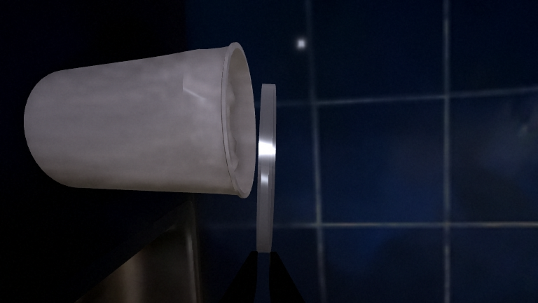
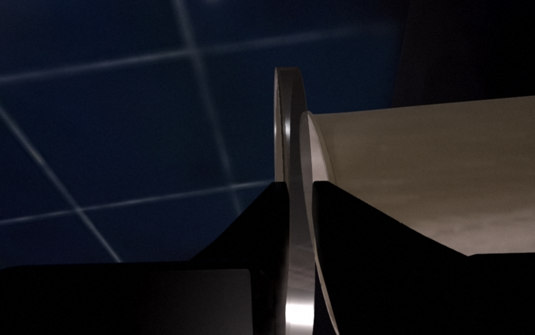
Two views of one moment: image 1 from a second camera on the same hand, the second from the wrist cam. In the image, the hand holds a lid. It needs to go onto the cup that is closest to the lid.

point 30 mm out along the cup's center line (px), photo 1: [284, 120]
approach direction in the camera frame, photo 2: [0.99, -0.15, 0.02]
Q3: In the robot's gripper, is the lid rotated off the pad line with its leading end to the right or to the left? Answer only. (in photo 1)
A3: left
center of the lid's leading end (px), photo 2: [298, 205]
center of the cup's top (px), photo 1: [245, 122]
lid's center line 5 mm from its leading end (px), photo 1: [267, 166]
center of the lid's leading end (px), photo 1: [260, 166]
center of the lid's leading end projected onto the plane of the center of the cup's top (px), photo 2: [324, 201]
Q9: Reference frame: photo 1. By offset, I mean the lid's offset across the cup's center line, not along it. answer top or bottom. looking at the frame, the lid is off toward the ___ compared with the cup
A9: bottom
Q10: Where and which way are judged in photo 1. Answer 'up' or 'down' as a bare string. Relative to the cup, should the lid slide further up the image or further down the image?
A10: up
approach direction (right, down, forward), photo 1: [-1.00, 0.03, 0.09]
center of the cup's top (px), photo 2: [318, 222]
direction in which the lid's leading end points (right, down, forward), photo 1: [-1.00, -0.03, -0.01]
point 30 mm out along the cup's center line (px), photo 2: [260, 231]
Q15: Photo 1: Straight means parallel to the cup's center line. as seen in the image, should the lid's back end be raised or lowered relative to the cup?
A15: it should be raised.
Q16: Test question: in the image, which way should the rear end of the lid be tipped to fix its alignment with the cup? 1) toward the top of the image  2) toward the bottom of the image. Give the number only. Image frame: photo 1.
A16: 1
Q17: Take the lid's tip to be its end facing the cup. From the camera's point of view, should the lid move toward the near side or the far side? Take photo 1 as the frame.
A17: Toward the far side.
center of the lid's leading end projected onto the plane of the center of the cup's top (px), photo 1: [244, 166]
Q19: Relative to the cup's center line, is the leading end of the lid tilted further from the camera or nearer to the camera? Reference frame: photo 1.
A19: nearer
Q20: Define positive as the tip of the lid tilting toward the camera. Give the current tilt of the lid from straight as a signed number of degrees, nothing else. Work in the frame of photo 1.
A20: 6
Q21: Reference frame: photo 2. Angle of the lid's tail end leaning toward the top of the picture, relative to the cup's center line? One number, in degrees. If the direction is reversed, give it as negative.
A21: 7
